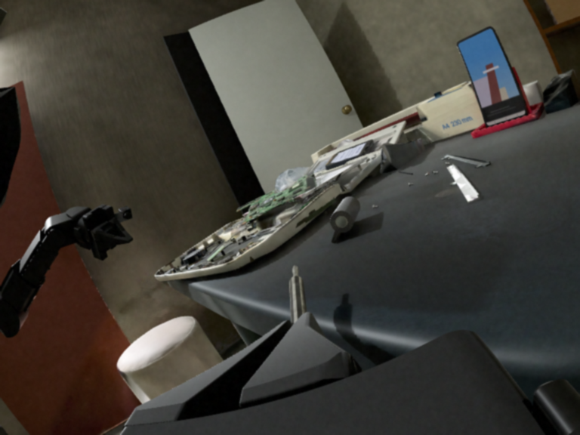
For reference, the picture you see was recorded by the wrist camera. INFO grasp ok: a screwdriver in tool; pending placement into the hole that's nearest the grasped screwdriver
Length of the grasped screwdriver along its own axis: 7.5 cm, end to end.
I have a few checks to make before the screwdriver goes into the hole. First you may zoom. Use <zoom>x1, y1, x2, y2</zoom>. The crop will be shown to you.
<zoom>240, 180, 370, 310</zoom>
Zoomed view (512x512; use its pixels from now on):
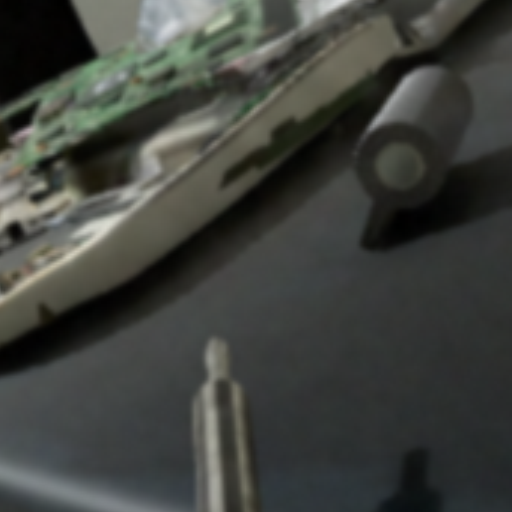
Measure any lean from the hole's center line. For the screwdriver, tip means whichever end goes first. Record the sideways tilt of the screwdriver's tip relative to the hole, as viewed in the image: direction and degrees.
Left, 21.5°
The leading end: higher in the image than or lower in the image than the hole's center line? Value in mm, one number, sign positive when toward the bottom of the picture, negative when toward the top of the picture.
-3
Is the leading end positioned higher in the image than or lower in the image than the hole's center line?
higher
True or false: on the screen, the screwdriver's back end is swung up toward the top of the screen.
False
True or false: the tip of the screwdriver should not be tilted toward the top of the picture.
True
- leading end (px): (216,341)
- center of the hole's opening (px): (399,166)
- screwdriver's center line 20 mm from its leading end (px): (223,425)
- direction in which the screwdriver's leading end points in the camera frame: [-0.03, -0.38, 0.93]
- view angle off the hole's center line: 21.4 deg
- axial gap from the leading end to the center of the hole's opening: 88 mm
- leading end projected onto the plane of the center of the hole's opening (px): (356,147)
